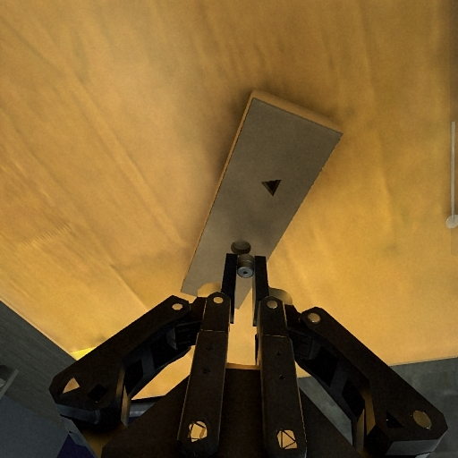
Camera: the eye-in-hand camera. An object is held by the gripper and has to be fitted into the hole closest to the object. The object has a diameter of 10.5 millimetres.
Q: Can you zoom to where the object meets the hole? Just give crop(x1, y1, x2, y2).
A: crop(190, 200, 290, 300)
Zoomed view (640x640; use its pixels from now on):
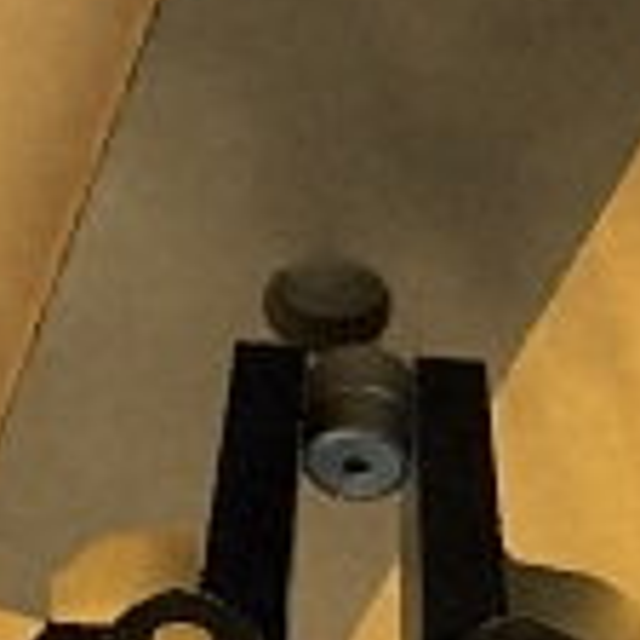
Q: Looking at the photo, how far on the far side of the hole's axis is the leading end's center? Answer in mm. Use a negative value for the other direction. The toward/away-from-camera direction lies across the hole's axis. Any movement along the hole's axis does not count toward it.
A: -6.4
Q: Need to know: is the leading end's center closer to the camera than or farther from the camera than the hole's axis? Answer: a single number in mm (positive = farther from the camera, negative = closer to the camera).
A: -6.4
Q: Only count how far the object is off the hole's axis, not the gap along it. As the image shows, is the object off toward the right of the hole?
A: Yes
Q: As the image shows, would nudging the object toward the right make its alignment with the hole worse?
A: Yes
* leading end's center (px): (361, 380)
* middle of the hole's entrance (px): (327, 307)
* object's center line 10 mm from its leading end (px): (356, 460)
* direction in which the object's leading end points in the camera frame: [0.09, -0.66, 0.75]
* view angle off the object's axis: 47°
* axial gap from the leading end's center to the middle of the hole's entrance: 18.4 mm
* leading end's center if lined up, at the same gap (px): (318, 426)
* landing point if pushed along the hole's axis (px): (367, 262)
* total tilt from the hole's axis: 5°
